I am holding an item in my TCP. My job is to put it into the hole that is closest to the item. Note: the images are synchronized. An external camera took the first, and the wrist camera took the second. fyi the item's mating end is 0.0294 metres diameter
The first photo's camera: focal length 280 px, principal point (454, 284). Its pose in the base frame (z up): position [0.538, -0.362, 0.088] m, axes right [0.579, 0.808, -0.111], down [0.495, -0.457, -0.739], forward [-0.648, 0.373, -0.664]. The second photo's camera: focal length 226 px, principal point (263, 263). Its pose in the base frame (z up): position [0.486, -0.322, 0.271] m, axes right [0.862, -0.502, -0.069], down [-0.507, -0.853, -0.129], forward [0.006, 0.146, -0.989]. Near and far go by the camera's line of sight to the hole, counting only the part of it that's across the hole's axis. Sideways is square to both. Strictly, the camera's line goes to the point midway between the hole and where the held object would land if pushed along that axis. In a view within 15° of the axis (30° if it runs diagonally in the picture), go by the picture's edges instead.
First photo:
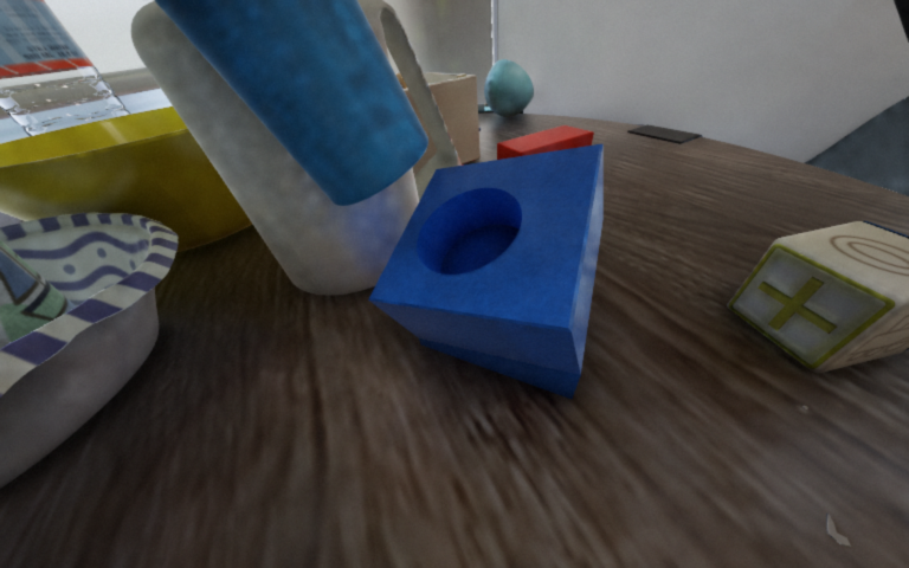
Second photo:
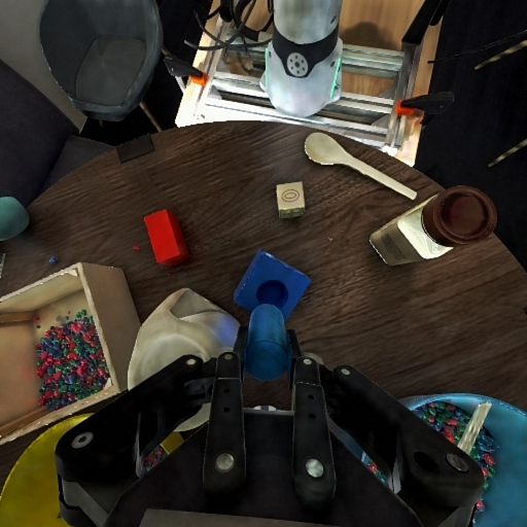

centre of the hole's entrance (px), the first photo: (465, 227)
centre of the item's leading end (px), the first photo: (380, 170)
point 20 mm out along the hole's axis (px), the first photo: (434, 171)
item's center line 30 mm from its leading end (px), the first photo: (284, 30)
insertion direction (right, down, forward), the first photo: [0.40, 0.52, 0.75]
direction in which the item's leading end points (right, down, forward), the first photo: [0.43, 0.62, 0.65]
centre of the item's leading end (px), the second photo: (266, 318)
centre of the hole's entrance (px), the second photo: (272, 295)
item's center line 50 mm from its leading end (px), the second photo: (266, 352)
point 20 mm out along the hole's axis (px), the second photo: (275, 303)
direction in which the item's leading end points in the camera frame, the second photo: [0.03, -0.21, 0.98]
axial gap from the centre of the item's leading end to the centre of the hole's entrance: 22 mm
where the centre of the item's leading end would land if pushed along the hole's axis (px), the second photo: (263, 309)
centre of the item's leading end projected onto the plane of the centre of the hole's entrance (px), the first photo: (422, 228)

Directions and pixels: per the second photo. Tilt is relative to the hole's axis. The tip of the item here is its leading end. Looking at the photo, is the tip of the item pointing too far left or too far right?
It's pointing too far right.

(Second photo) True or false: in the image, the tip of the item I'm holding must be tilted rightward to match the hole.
False

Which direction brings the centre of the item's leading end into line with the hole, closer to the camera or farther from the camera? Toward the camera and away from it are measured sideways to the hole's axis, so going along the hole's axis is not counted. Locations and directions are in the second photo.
closer

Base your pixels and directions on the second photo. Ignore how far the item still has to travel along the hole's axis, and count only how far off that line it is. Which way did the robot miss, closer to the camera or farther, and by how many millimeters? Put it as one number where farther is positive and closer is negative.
+10 mm

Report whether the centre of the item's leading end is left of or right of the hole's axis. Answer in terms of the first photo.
left

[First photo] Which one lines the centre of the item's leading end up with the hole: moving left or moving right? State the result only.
right
